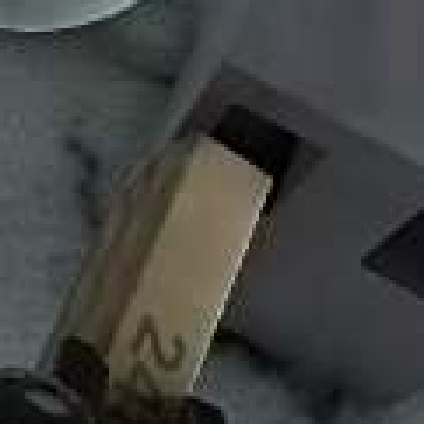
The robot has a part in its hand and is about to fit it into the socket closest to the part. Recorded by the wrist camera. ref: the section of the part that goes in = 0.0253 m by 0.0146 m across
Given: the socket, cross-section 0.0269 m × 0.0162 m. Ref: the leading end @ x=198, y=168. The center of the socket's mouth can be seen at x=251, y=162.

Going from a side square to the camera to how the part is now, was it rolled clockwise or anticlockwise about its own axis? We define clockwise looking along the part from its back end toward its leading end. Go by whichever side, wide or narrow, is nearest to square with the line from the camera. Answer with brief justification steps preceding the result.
Across its leading end, its midline runs from x=162, y=145 to x=234, y=192
Square to the camera, that would run from x=157, y=150 to x=240, y=187
So it's rolled about 21° clockwise
Answer: Clockwise
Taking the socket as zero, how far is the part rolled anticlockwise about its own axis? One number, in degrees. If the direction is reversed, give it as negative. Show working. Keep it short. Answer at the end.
Across its leading end, its midline runs from x=162, y=145 to x=234, y=192
Matched to the socket, that would run from x=158, y=148 to x=239, y=189
So it's rolled about 15° clockwise
Answer: -15
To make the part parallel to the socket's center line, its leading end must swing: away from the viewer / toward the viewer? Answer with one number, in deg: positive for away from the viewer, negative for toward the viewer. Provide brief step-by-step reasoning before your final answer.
If it were straight, the part would be seen about 61° from end-on
It's seen about 67° from end-on
Its back end leans 67 - 61 = 6° away from the viewer, so its leading end points toward the viewer
Answer: 6
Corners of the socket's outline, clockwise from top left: x=233, y=101, x=329, y=151, x=268, y=216, x=182, y=171
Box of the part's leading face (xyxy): [127, 127, 276, 205]
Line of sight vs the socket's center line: 60°
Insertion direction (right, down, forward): [0.38, -0.74, 0.56]
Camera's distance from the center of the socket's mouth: 20.2 cm
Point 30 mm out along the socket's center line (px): x=180, y=327
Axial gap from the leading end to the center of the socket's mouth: 5.3 mm
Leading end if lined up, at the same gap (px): x=240, y=189
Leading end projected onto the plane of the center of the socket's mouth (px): x=210, y=142
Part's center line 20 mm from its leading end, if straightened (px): x=148, y=277
